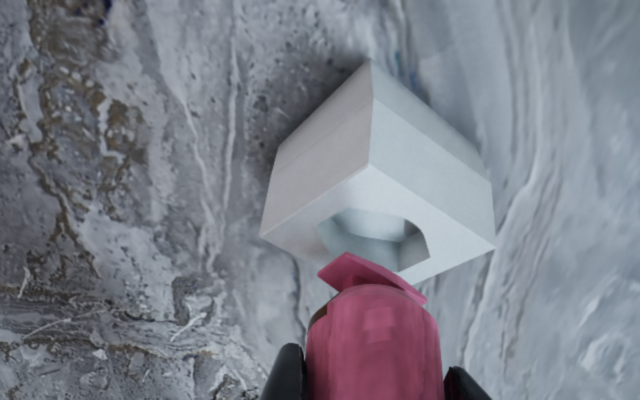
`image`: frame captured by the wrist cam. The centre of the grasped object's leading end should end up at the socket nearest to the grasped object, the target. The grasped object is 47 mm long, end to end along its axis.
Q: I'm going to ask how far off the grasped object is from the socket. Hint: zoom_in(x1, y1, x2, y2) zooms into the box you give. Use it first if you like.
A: zoom_in(240, 60, 580, 400)
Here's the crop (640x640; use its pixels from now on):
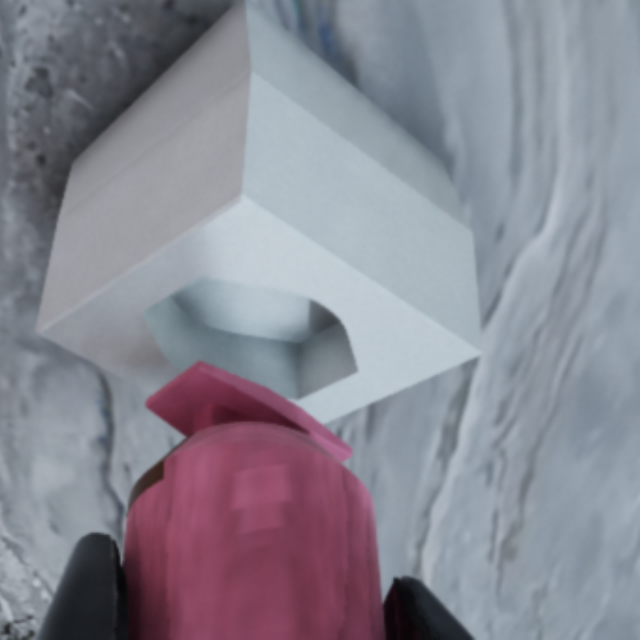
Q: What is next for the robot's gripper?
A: Swing the grasped object's tail end 3° left and 7° farther from the camera, pivoting on its leading end. Then push it straight in.
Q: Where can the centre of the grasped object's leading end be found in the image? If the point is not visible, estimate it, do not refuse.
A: [250, 418]
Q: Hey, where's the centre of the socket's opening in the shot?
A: [252, 342]
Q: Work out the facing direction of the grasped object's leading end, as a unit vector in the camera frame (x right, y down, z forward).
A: [0.07, -0.71, 0.71]
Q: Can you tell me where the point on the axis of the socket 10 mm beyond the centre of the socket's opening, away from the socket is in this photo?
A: [248, 399]
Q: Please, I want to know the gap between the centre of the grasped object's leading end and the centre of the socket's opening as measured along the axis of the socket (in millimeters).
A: 13.2
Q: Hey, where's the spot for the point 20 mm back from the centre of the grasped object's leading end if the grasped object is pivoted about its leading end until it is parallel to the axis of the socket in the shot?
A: [242, 548]
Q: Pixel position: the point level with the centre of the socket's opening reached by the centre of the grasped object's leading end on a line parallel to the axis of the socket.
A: [255, 342]
